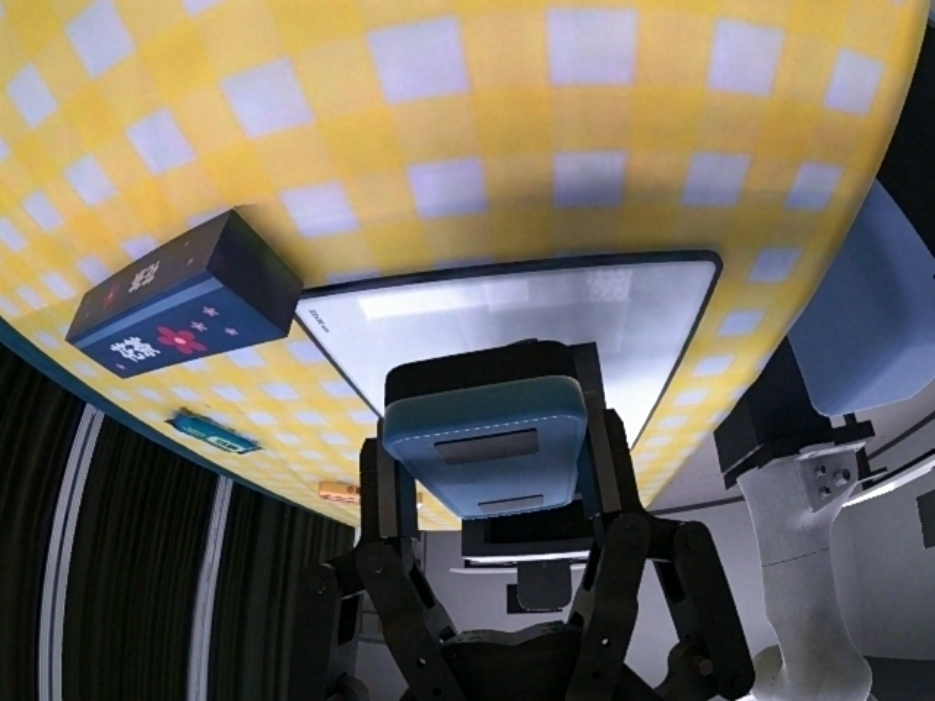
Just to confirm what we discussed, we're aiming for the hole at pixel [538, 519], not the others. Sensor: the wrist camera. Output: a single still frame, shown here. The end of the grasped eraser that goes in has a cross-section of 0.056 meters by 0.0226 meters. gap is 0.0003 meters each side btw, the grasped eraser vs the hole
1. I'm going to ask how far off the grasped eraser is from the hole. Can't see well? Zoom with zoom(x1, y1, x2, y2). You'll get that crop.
zoom(290, 280, 640, 630)
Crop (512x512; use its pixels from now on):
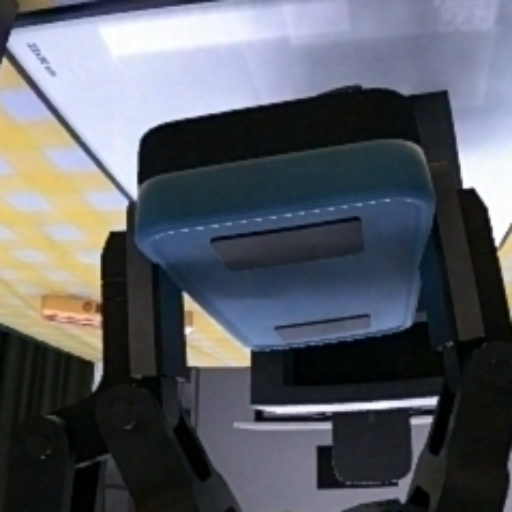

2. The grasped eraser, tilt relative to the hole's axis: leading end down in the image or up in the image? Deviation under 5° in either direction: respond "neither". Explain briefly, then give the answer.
Leading end at (325, 311)
50 mm back along its center line: (310, 265)
If it were straight, that would be at (294, 272)
The difference has a component of 5.6 px up in the image
At about 3.59 px/mm, that's 5.6 / 3.59 = 1.6 mm
Its rear end leans asin(1.6 / 50) = 2° that way, so its leading end points down in the image
Final answer: neither

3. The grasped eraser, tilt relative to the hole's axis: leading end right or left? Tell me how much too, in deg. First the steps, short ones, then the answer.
Leading end at (325, 311)
50 mm back along its center line: (310, 265)
If it were straight, that would be at (294, 272)
The difference has a component of 15.9 px right
At about 3.72 px/mm, that's 15.9 / 3.72 = 4.3 mm
Its rear end leans asin(4.3 / 50) = 5° that way, so its leading end points left
Final answer: left, 5°

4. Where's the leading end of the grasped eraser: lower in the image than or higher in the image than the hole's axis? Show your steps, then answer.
Leading end at (325, 311), hole at (363, 350)
Gap along the axis ≈ 8.2 mm
Pushed straight in, it lands at (329, 316)
Its miss has a component of 36.8 px up in the image
Scale that way ≈ 2.79 px/mm
Offset = 36.8 / 2.79 = 13.2 mm
Final answer: higher

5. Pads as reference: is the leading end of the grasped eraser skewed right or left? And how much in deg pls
right, 4°

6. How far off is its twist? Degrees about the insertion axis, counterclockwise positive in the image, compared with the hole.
+5

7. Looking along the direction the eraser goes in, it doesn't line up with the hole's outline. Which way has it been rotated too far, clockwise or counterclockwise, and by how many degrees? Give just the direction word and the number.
counterclockwise 5
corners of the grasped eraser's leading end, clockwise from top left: (257, 289), (387, 270), (397, 332), (262, 351)
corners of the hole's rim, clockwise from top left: (282, 322), (443, 309), (448, 375), (283, 387)
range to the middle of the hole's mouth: 21.8 cm
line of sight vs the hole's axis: 11°
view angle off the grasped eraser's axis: 15°
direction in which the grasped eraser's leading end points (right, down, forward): [0.18, 0.54, 0.82]
